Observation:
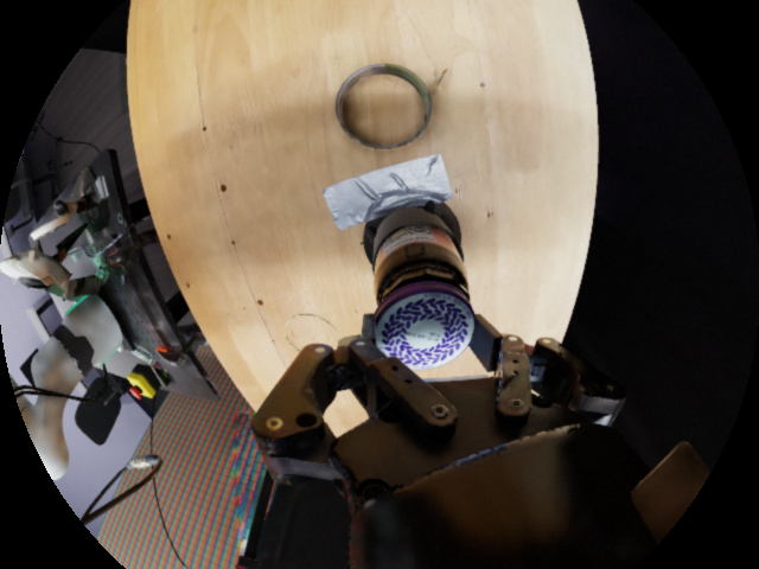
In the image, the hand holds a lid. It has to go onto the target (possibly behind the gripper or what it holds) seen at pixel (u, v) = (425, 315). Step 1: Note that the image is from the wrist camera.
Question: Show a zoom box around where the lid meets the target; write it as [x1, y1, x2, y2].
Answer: [330, 240, 490, 400]
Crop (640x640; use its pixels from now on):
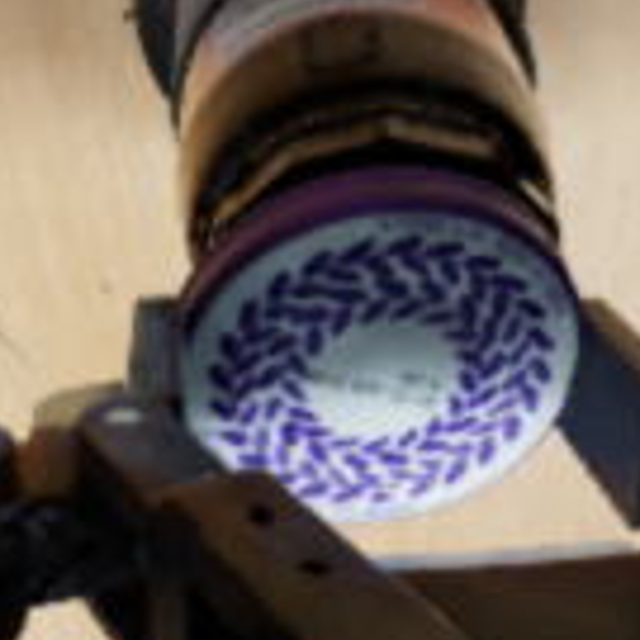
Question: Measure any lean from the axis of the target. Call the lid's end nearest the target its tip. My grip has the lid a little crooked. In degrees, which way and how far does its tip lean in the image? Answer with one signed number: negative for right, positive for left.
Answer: 4°
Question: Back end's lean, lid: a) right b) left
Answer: a
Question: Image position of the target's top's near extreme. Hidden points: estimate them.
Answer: (360, 140)
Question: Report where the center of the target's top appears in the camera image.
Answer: (384, 304)
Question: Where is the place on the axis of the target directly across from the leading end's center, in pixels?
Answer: (386, 316)
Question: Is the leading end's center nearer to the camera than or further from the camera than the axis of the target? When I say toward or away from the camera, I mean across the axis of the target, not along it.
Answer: Further
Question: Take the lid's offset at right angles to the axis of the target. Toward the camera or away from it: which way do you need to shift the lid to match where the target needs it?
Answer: Toward
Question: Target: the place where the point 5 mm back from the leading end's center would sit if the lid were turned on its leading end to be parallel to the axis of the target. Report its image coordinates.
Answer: (377, 367)
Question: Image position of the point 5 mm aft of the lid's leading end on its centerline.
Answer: (379, 367)
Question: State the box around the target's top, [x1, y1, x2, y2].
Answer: [197, 137, 567, 439]
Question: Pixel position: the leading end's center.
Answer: (374, 347)
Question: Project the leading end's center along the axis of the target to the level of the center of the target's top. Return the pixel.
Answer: (373, 335)
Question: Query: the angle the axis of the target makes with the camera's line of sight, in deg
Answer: 37
